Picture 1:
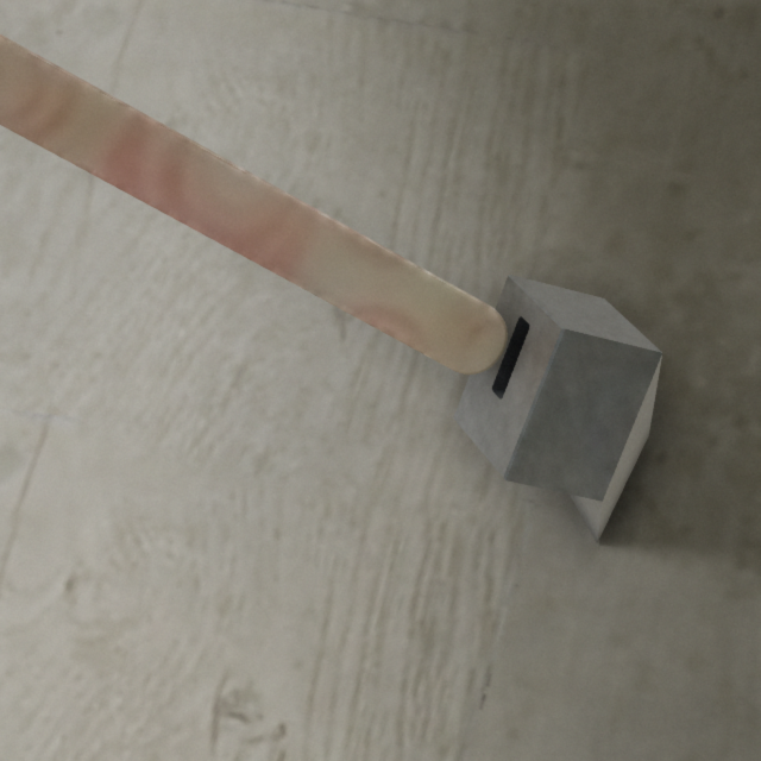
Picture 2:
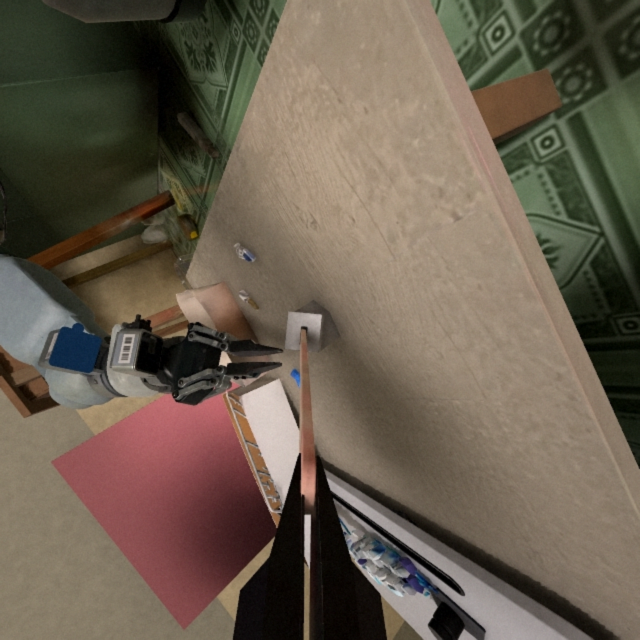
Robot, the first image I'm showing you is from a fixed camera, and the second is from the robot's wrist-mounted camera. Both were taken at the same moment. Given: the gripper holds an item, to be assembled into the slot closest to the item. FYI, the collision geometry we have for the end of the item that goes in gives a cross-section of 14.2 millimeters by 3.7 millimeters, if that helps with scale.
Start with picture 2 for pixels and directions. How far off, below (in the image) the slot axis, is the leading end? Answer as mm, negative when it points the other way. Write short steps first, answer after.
Leading end at [303, 336], slot at [303, 335]
Gap along the axis ≈ 2.7 mm
Pushed straight in, it lands at [303, 336]
Its miss has a component of 0.5 px down in the image
Scale that way ≈ 1.2 px/mm
Offset = 0.5 / 1.2 = 0.4 mm
Final answer: 0.4

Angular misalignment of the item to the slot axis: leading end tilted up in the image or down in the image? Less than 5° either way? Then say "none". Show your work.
Leading end at [303, 336]
50 mm back along its center line: [303, 353]
If it were straight, that would be at [293, 336]
The difference has a component of 16.9 px down in the image
At about 1.5 px/mm, that's 16.9 / 1.5 = 11.3 mm
Its tail end leans asin(11.3 / 50) = 13° that way, so its leading end points up in the image
Final answer: up

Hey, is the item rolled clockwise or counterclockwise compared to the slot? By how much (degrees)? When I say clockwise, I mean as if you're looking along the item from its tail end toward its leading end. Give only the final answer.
1° counterclockwise

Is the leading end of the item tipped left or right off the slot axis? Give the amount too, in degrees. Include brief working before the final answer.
Leading end at [303, 336]
50 mm back along its center line: [303, 353]
If it were straight, that would be at [293, 336]
The difference has a component of 9.8 px right
At about 1.48 px/mm, that's 9.8 / 1.48 = 6.6 mm
Its tail end leans asin(6.6 / 50) = 8° that way, so its leading end points left
Final answer: 8° left
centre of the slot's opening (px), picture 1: [510, 357]
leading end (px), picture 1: [499, 353]
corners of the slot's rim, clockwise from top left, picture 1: [520, 314], [530, 325], [501, 400], [491, 389]
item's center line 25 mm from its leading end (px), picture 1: [392, 294]
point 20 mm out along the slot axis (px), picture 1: [420, 336]
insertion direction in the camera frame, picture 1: [0.89, 0.20, 0.41]
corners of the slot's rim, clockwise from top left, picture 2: [301, 326], [307, 326], [305, 345], [299, 345]
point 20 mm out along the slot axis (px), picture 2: [300, 335]
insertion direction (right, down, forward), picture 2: [0.07, 0.05, 1.00]
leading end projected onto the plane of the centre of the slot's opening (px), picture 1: [511, 356]

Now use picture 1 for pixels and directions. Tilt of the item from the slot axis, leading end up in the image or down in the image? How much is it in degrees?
14° down

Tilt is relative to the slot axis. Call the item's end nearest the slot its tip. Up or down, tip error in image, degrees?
Down 14°

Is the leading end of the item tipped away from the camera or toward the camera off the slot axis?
toward
